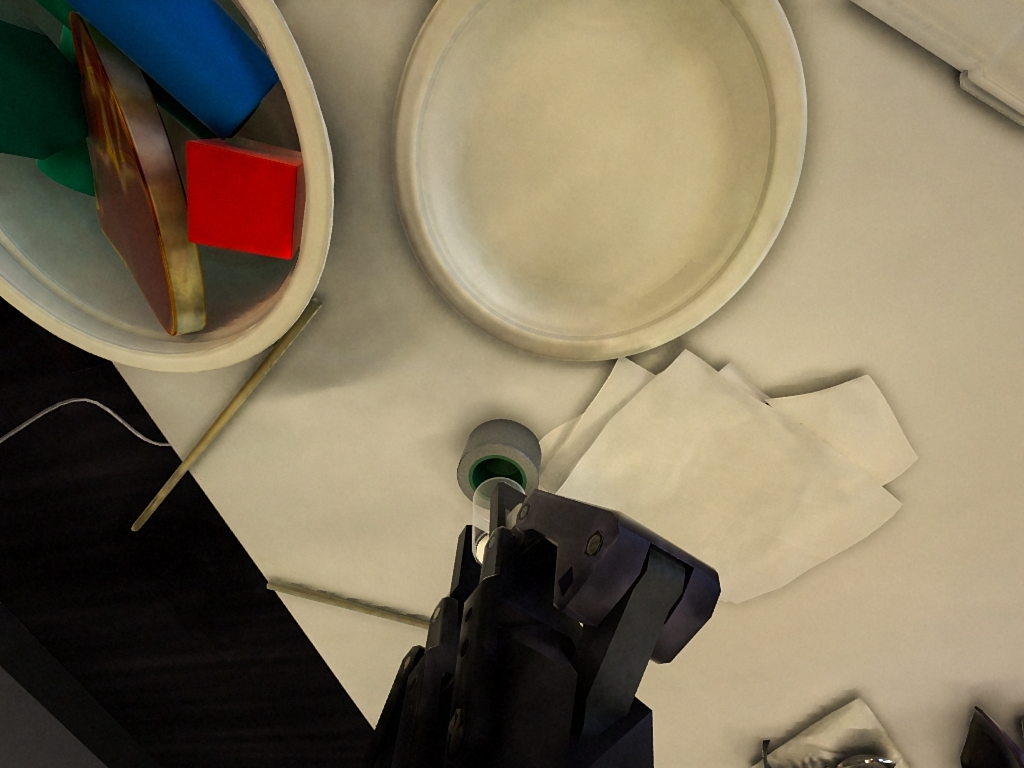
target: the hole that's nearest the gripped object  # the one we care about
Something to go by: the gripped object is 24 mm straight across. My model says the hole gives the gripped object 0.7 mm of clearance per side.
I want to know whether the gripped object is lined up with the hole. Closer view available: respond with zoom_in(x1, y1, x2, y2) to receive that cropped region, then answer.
zoom_in(430, 410, 570, 550)
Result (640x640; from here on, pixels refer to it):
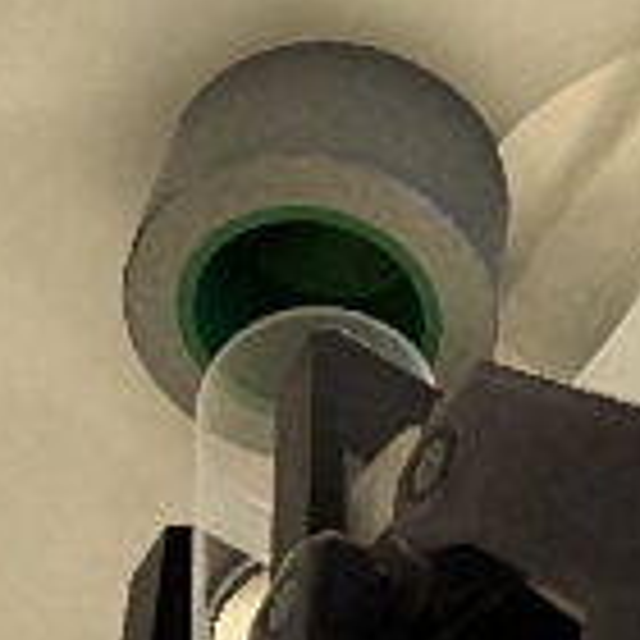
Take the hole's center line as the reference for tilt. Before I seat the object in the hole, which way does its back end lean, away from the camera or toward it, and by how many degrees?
Toward the camera, by 9 degrees.
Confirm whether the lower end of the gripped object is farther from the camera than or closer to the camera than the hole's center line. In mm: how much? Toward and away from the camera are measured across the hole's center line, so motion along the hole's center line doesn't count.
Closer, 5.5 mm
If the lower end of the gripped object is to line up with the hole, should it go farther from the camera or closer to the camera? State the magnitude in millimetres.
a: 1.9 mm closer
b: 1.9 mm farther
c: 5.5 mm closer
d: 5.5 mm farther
d
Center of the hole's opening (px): x=307, y=317
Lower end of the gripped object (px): x=318, y=415
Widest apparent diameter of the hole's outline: 234 px
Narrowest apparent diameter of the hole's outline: 187 px
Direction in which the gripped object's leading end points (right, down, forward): [-0.02, -0.31, 0.95]
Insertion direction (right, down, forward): [0.11, -0.43, 0.89]
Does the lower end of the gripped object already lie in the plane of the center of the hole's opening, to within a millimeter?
No
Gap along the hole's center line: 21.6 mm
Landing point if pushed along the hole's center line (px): x=345, y=283
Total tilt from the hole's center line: 11°
